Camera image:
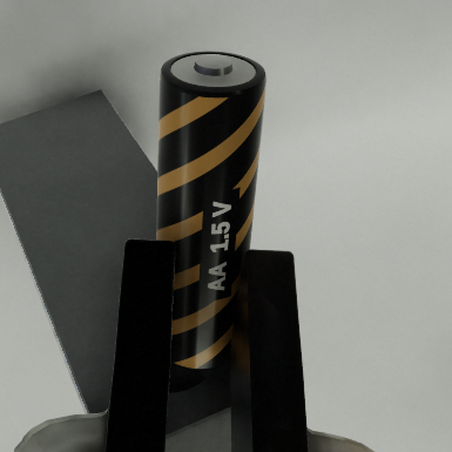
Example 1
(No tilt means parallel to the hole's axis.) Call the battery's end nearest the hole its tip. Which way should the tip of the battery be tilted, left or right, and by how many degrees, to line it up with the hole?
Right, 10 degrees

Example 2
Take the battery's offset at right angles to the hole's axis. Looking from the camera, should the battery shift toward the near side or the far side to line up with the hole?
Far side

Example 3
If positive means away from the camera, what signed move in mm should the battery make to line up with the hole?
+1.2 mm

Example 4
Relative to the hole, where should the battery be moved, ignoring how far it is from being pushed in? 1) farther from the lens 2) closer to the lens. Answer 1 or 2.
1

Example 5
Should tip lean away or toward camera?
away

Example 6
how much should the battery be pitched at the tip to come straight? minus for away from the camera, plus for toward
-7°

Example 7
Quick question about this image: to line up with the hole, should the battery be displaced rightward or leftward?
It should be displaced leftward.

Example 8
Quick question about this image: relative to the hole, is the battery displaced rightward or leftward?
It's displaced rightward.

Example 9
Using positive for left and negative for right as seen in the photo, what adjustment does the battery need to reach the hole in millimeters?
+4.6 mm
